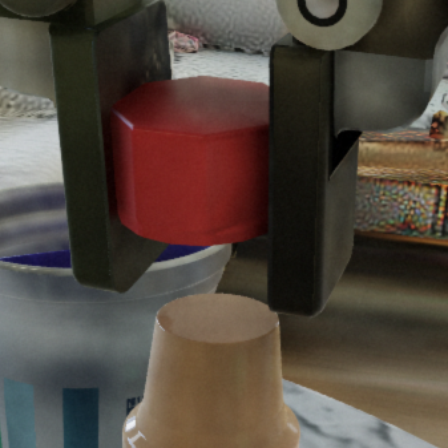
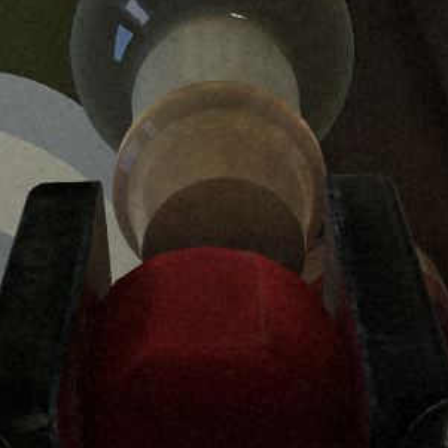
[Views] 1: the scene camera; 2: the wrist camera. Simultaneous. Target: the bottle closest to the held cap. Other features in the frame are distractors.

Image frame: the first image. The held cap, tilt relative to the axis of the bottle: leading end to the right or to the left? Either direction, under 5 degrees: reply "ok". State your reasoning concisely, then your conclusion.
Leading end at [206, 206]
10 mm back along its center line: [204, 138]
If it were straight, that would be at [209, 136]
The difference has a component of 4.8 px to the left
At about 7.6 px/mm, that's 4.8 / 7.6 = 0.6 mm
Its tail end leans asin(0.6 / 10) = 3° that way, so its leading end points to the right
=> ok
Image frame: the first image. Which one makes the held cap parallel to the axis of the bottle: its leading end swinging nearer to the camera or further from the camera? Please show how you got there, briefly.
If it were straight, the held cap would be seen about 72° from end-on
It's seen about 65° from end-on
Its tail end leans 72 - 65 = 7° nearer to the camera, so its leading end points further from the camera
=> nearer
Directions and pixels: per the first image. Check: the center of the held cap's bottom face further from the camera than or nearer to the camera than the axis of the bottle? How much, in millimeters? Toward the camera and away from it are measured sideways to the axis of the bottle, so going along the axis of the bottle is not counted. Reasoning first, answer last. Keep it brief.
The first image: leading end at [206, 206], bottle at [218, 316]
The second image: leading end at [211, 355], bottle at [223, 254]
Let g be the gap along the axis, d the offset away from the first image's camera, and s the offset to the right in the first image
s ≈ -2.4 mm
In the first image it looks 15.0 mm out along the axis: 0.91 g + 0.41 d = 15.0
In the second image it looks 9.3 mm out along the axis: 0.4 g - 0.87 d - 0.29 s = 9.3
Solving: g = 17.3 mm, d = -1.9 mm
=> 1.9 mm nearer
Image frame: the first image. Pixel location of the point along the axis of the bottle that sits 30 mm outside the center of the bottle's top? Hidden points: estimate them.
[228, 115]
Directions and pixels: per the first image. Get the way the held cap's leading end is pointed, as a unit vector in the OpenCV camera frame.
[-0.06, 0.91, 0.42]
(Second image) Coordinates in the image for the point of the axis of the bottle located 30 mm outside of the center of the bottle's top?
[232, 400]
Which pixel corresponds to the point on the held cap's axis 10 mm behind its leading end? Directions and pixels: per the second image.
[211, 424]
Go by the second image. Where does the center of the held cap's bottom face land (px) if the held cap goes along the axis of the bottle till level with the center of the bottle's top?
[209, 277]
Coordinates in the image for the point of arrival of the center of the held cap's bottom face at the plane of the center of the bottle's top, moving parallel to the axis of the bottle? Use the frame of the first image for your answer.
[201, 321]
